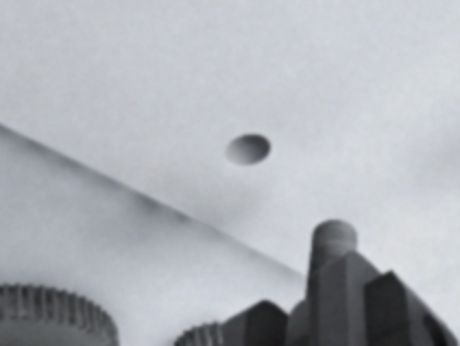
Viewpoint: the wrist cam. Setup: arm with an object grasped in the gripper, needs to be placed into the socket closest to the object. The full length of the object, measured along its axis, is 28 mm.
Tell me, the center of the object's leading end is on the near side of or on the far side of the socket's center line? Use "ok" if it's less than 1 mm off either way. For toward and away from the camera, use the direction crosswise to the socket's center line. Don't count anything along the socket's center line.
ok
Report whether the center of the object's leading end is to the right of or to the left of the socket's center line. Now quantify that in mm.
11.3 mm right
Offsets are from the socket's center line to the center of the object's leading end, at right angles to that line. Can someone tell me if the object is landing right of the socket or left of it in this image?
It's landing right of it.
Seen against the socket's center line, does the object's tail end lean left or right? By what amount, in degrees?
15.5 deg left
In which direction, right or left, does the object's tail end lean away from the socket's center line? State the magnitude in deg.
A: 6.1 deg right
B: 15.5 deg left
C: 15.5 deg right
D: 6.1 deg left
B
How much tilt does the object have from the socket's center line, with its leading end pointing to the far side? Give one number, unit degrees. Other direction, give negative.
+14.0
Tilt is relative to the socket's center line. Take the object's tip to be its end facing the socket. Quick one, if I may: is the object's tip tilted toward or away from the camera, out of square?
Away
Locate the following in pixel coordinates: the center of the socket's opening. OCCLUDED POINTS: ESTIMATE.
(247, 151)
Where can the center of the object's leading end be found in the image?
(335, 235)
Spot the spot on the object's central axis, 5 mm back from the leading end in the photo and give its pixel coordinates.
(333, 255)
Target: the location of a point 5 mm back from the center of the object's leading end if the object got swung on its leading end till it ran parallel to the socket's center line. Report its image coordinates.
(342, 258)
